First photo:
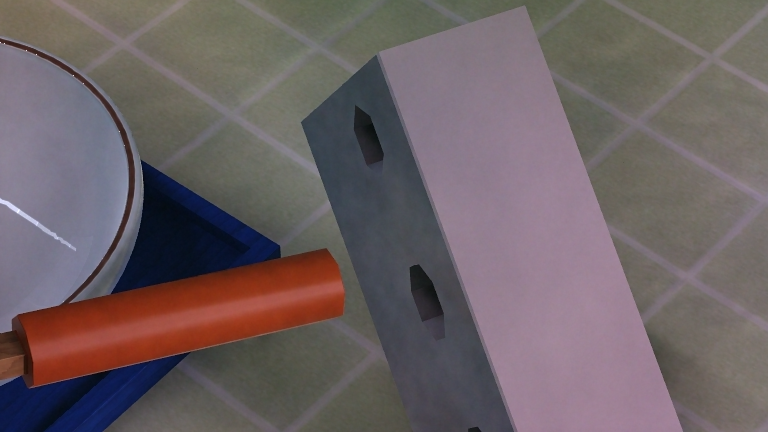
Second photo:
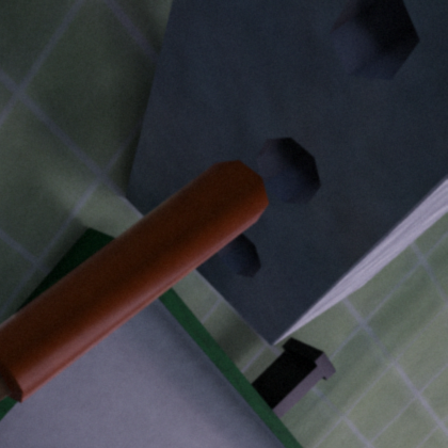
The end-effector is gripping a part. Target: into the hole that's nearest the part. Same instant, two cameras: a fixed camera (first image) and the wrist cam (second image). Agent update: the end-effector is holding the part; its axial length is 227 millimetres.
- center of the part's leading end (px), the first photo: [331, 283]
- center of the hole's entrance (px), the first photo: [427, 302]
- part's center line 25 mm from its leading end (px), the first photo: [230, 305]
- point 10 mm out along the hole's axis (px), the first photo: [388, 316]
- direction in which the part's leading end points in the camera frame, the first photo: [0.91, -0.19, 0.37]
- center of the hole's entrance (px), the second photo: [287, 171]
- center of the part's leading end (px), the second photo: [236, 191]
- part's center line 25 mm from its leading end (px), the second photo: [159, 250]
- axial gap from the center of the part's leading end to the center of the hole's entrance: 20.6 mm
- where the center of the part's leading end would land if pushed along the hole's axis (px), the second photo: [309, 142]
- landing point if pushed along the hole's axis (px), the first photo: [411, 255]
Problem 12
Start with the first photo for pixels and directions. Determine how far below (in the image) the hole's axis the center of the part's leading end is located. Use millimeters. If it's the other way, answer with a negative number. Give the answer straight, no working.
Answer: -11.6
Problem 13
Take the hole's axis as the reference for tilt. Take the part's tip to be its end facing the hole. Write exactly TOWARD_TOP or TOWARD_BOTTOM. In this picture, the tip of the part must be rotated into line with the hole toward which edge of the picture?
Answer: TOWARD_TOP
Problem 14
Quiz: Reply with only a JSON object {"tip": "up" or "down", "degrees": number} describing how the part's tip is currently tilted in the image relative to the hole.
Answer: {"tip": "down", "degrees": 6.3}
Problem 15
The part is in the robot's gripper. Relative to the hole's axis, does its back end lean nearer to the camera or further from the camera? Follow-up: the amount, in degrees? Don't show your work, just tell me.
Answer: nearer, 5.0°
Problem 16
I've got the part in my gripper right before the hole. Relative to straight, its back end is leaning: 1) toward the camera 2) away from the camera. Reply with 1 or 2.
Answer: 1
